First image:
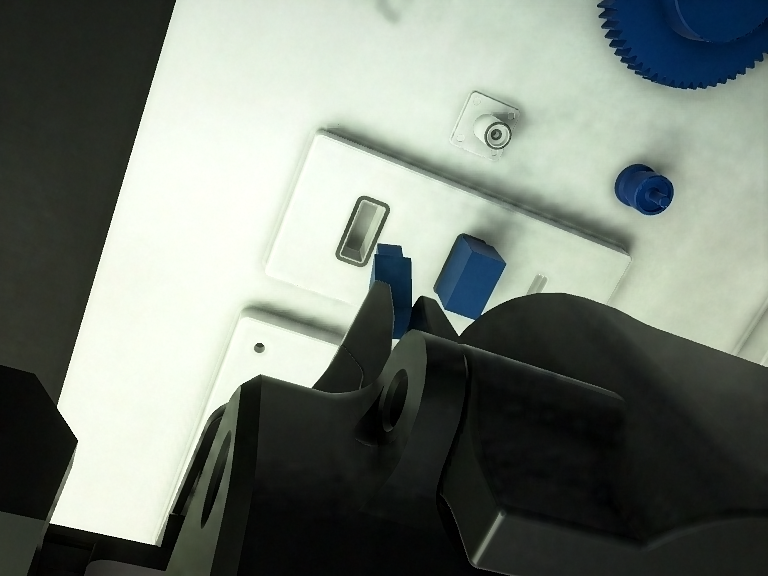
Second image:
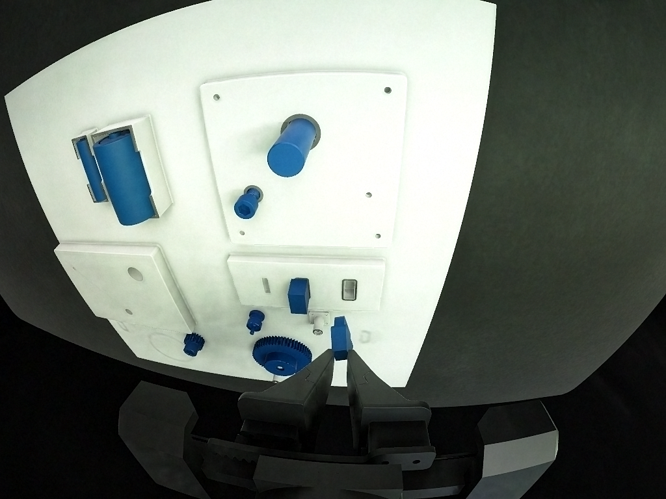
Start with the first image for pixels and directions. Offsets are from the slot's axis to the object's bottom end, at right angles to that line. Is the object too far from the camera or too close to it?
Too far from the camera, by 2.0 mm.

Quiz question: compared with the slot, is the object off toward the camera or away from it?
Away from it

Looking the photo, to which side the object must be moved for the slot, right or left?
Left

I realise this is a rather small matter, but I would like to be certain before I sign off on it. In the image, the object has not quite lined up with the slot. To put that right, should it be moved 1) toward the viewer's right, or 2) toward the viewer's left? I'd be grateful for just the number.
2

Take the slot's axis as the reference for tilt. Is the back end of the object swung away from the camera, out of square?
Yes

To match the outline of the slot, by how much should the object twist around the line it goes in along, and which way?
Clockwise, 15°.
